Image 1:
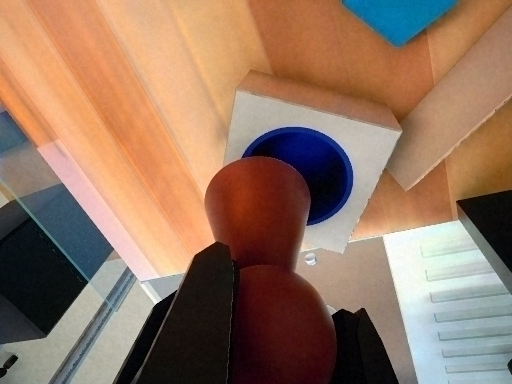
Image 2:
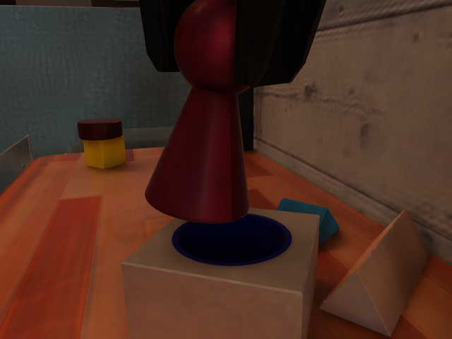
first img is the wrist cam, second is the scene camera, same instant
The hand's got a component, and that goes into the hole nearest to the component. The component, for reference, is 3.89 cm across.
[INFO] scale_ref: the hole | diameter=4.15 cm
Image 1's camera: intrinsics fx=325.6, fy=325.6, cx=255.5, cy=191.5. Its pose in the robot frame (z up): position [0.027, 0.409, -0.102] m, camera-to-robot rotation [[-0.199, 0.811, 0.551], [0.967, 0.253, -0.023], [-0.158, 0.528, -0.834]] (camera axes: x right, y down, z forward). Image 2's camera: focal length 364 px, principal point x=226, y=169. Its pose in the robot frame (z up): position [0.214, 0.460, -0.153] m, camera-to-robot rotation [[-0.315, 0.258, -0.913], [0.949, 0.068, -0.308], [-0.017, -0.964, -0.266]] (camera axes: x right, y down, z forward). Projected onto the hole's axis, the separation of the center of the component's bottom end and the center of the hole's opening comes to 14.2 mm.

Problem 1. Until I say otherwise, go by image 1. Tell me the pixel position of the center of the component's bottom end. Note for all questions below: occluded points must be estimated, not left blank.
x=257, y=202
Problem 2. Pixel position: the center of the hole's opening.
x=293, y=181
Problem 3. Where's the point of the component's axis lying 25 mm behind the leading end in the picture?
x=260, y=247
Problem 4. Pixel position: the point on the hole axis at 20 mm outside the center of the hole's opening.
x=290, y=210
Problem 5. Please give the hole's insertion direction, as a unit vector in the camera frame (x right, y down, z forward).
[0.16, -0.53, 0.83]
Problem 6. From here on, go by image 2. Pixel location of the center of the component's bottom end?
x=197, y=201
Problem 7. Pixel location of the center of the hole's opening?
x=231, y=235
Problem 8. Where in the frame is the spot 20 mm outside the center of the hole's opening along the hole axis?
x=230, y=185
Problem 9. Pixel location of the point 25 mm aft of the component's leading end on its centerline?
x=207, y=136
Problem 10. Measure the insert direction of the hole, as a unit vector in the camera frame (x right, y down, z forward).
[0.02, 0.96, 0.27]
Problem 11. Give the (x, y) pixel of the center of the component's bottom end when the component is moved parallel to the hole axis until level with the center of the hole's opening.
x=198, y=236
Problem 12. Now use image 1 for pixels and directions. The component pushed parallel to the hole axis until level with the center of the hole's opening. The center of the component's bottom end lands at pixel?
x=262, y=183
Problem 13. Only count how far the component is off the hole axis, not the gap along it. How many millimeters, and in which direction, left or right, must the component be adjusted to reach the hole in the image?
12.1 mm, right
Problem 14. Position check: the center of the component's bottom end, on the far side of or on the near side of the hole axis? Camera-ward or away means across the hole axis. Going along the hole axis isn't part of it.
Far side
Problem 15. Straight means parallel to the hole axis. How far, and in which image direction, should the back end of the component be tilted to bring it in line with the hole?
11° to the left
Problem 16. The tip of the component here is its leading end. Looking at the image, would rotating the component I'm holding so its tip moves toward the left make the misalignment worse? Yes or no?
Yes
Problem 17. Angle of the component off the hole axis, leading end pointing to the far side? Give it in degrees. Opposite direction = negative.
2
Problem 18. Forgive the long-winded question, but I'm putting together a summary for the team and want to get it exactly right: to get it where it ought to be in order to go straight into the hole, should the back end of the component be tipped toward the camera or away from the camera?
Away
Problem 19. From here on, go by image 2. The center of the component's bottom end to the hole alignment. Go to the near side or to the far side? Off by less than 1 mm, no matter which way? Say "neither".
neither
